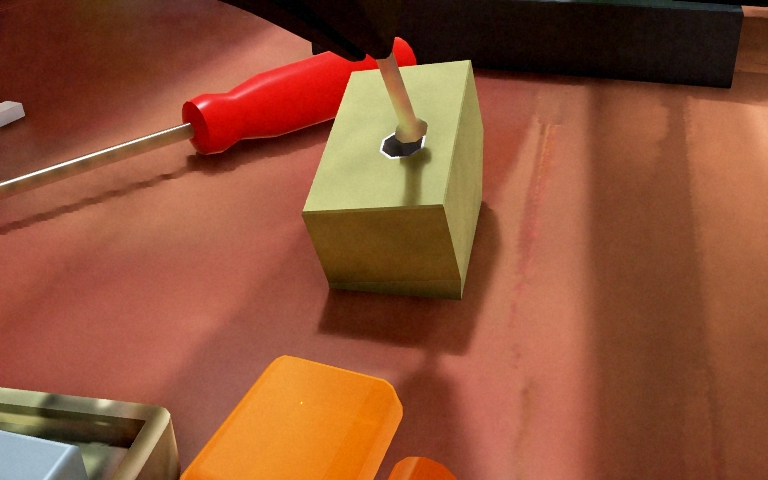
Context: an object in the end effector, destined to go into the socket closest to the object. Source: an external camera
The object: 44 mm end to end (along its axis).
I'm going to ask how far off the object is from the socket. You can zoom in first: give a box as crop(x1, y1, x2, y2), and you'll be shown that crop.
crop(310, 20, 490, 200)
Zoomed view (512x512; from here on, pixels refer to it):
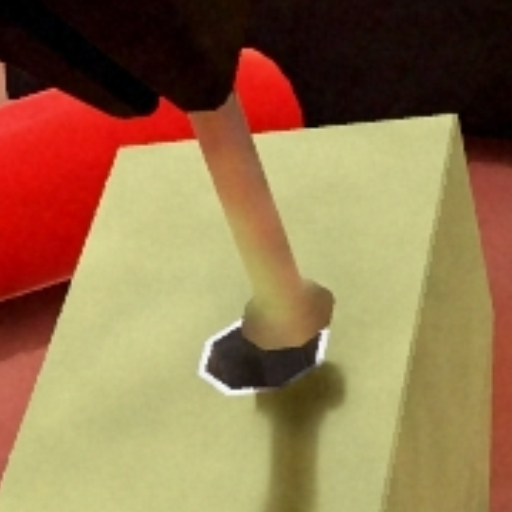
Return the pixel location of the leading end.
(291, 326)
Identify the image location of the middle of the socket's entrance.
(263, 352)
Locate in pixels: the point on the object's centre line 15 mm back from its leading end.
(239, 179)
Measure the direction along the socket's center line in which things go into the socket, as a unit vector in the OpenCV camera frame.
[0.22, 0.71, 0.67]
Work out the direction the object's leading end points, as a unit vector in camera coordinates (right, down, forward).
[0.29, 0.67, 0.69]
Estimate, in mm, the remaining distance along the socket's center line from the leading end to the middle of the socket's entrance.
3.4 mm
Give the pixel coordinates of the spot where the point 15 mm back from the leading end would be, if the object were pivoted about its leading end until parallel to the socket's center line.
(252, 171)
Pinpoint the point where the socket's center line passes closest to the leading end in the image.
(254, 320)
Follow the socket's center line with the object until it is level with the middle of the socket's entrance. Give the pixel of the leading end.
(300, 358)
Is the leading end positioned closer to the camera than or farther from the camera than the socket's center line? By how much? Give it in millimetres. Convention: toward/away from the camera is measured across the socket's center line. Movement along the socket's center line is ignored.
2.2 mm closer
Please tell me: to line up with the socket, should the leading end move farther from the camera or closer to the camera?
Farther
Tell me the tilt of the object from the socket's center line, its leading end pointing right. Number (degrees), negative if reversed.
4
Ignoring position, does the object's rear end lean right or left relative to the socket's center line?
Left
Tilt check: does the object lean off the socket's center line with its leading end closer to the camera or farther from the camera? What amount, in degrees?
2 degrees farther
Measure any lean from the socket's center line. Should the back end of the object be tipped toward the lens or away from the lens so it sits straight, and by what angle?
Away from the lens, 2°
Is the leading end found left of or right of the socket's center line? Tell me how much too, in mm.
2.8 mm right
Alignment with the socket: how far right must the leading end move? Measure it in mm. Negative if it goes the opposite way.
-2.8
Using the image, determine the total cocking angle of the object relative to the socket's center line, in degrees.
5
